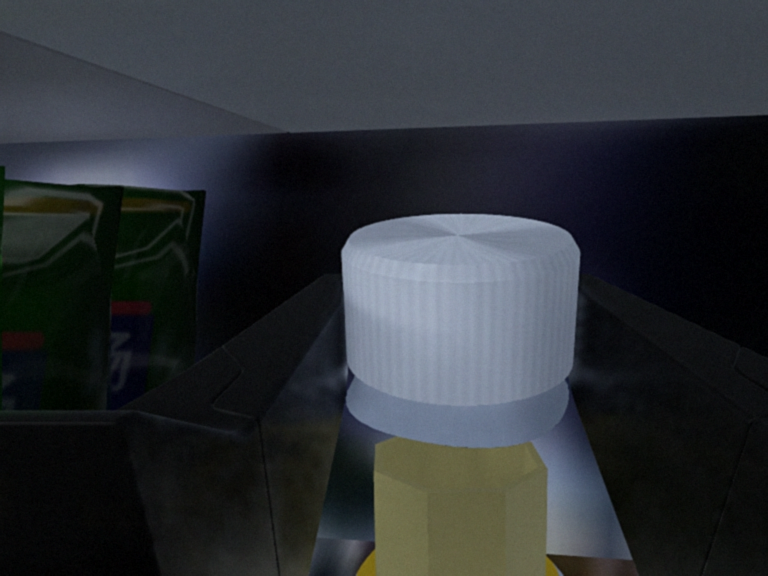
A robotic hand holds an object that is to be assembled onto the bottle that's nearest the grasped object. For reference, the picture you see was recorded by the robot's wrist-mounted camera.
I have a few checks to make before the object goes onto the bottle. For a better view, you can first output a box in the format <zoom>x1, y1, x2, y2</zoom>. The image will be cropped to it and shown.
<zoom>240, 106, 710, 576</zoom>
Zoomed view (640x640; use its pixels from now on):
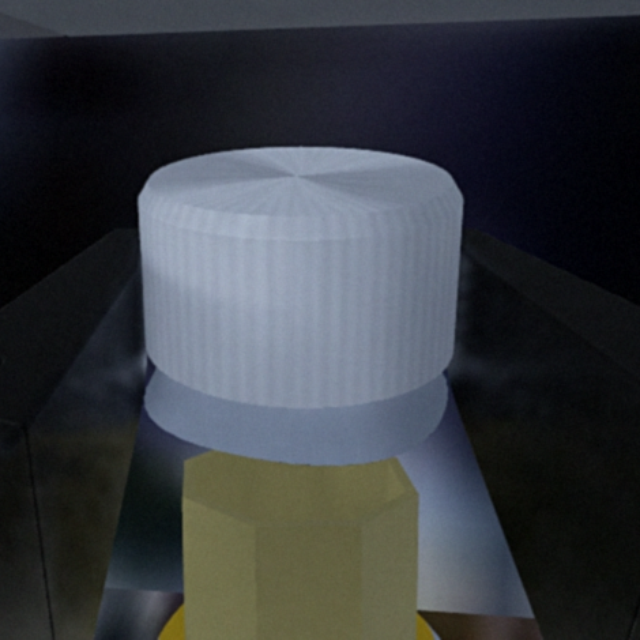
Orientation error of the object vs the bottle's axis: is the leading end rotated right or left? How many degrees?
0 deg
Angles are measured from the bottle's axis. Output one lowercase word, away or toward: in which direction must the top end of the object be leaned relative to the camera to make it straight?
away
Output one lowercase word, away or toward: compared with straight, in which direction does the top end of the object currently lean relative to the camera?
toward
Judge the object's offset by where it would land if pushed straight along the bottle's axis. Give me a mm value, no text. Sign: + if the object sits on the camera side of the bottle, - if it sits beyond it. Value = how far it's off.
4
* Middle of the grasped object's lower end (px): (296, 384)
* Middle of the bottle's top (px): (295, 476)
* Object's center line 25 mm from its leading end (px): (297, 187)
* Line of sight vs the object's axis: 63 deg
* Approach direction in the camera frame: [0.02, 0.99, 0.13]
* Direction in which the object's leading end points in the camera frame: [0.03, 0.95, 0.30]
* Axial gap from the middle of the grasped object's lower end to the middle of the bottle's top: 13 mm
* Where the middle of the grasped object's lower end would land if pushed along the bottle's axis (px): (296, 487)
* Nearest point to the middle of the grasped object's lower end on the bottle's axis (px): (295, 376)
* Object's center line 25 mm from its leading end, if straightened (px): (295, 182)
